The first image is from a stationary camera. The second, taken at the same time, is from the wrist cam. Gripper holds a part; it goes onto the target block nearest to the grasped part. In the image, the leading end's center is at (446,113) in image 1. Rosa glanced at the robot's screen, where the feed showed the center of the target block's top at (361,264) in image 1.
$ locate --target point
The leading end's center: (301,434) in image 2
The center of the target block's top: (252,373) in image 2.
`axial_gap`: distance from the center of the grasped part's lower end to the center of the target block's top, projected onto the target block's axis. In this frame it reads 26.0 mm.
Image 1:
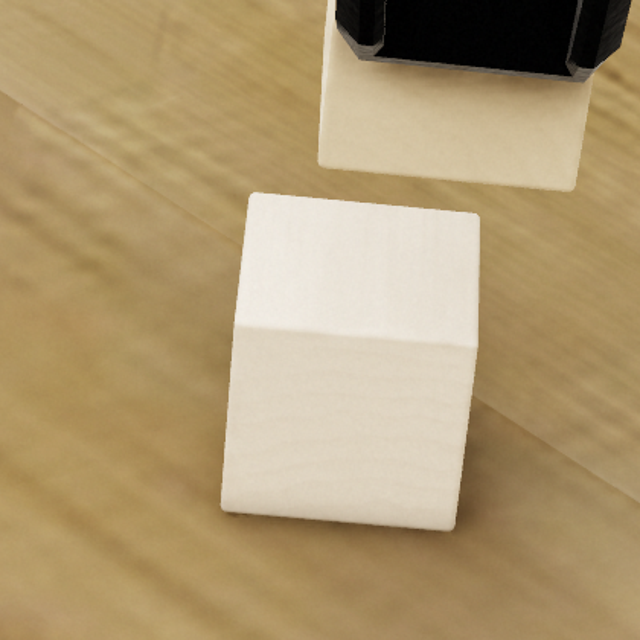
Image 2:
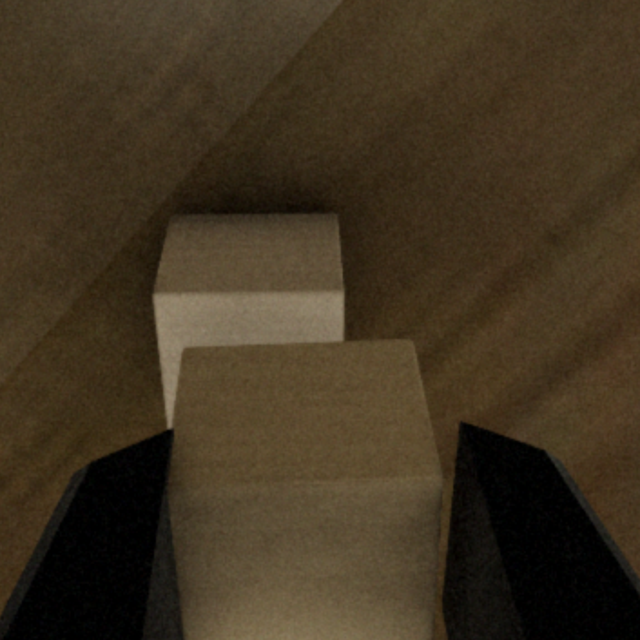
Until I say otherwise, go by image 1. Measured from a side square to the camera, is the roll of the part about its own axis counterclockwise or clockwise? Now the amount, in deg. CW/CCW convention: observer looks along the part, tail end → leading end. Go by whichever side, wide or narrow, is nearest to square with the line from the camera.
Counterclockwise, 4°
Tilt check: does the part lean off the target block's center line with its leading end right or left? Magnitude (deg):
Left, 1°
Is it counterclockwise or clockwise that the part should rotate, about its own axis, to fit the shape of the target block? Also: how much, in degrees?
Clockwise, 1°
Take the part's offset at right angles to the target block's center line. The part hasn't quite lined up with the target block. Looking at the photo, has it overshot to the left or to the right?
It has overshot to the right.
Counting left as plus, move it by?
7.8 mm
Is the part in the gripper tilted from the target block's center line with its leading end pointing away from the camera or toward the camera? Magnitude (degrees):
Away, 1°
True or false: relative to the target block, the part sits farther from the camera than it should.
False
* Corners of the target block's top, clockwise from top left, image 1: (248,188), (481,211), (479,344), (233,321)
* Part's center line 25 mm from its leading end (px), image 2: (306,568)
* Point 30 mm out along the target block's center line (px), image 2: (244,500)
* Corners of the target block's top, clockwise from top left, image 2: (150,293), (345,291), (343,445), (168,448)
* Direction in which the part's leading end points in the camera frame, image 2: [-0.04, -0.58, 0.82]
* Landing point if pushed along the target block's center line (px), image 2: (300,330)
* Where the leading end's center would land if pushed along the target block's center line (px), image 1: (423,306)
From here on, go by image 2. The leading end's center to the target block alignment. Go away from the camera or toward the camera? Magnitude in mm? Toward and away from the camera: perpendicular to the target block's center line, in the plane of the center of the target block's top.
Away, 7.9 mm
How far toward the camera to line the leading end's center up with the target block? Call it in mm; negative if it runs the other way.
-7.9
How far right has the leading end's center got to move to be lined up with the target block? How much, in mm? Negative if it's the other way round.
-7.1
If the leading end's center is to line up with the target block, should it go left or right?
Left
